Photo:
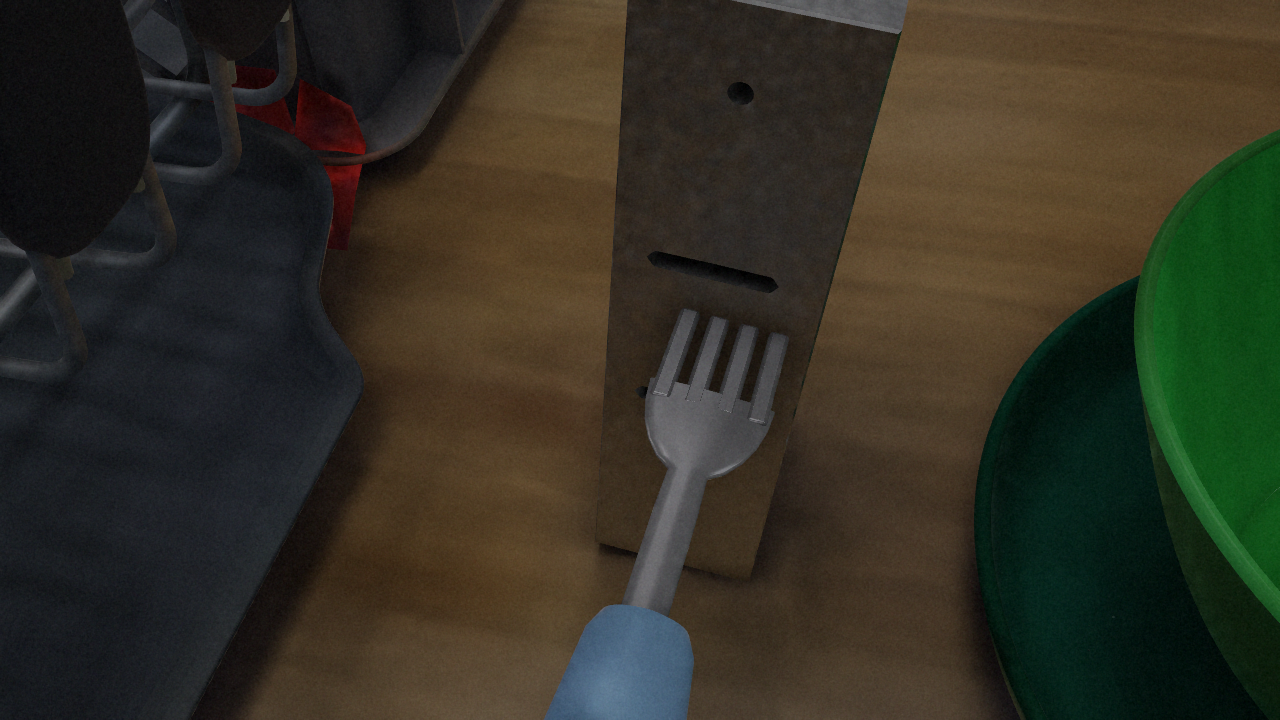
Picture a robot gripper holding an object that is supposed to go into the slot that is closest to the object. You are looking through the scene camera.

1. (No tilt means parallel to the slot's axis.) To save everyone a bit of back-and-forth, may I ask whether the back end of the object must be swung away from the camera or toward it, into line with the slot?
Away
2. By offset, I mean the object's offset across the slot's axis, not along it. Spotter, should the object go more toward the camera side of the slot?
Yes
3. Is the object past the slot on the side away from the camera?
Yes
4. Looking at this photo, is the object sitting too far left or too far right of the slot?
It's sitting too far right.
